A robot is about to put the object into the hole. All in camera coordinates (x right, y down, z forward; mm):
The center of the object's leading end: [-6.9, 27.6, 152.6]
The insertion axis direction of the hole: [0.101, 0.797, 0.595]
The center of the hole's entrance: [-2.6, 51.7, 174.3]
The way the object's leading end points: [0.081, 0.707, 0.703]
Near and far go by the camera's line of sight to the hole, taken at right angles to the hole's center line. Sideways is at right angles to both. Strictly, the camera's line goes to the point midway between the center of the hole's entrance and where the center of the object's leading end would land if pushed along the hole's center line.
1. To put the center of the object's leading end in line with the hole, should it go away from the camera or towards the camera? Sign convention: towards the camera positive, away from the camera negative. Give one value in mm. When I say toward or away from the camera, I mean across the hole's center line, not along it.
-3
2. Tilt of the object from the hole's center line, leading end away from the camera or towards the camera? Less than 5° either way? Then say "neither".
Away
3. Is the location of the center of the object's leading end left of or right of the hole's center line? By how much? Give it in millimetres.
Left, 1 mm
